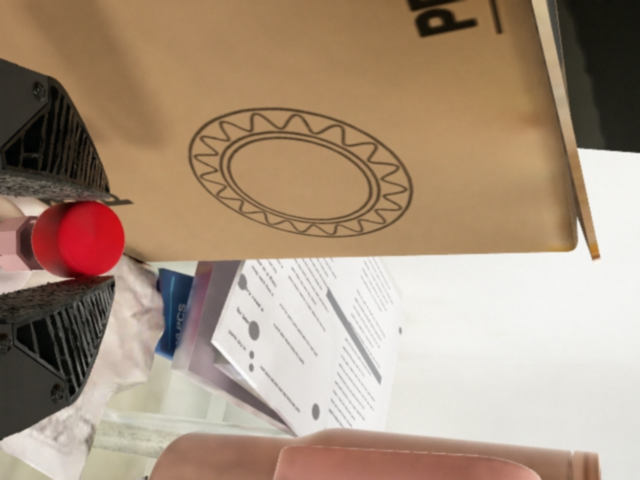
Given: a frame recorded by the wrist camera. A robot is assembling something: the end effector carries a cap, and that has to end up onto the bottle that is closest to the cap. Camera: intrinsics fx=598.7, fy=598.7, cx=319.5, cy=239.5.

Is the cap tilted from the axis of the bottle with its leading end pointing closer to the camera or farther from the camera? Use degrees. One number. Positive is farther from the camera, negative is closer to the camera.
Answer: +9.6

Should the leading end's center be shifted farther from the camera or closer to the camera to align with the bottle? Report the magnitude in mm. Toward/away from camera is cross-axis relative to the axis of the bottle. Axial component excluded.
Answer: 0.3 mm closer

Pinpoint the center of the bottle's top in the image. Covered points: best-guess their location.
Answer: [40, 242]

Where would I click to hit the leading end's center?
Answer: [65, 240]

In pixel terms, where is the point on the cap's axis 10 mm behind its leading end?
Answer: [84, 239]

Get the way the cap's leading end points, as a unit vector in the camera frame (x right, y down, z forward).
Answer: [-0.82, 0.05, 0.57]

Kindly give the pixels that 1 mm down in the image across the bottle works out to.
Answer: 3.1

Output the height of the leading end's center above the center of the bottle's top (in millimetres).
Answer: 11.2

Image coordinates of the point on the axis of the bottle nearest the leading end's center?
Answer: [65, 241]

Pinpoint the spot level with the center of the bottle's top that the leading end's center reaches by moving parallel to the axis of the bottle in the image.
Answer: [41, 242]
